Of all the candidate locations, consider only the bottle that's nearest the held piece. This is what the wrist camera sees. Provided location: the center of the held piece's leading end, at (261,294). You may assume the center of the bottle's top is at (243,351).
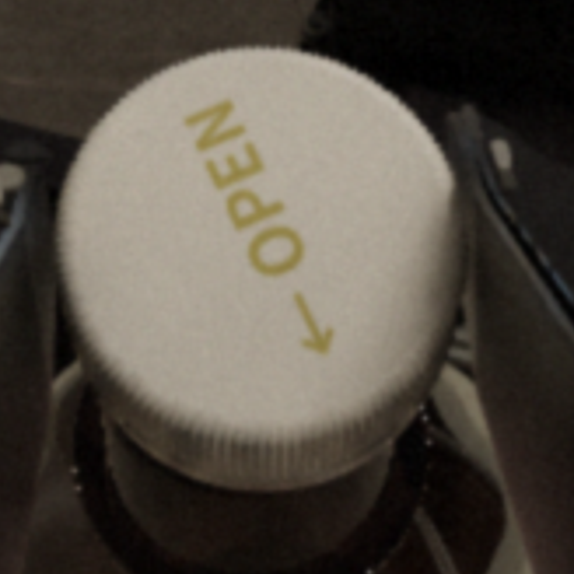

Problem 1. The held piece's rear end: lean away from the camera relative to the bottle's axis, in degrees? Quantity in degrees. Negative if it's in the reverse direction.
-14

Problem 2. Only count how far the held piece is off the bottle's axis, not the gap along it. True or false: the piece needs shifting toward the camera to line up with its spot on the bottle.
True

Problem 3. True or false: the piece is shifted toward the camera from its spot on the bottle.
False

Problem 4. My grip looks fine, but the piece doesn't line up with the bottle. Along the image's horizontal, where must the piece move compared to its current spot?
To the left of it.

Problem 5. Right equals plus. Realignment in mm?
-1.6 mm

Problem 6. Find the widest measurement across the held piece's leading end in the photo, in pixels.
377

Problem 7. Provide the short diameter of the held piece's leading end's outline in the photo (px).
369

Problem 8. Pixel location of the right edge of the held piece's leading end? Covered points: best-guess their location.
(449,286)

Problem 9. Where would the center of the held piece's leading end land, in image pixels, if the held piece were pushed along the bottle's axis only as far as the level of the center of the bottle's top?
(262,331)
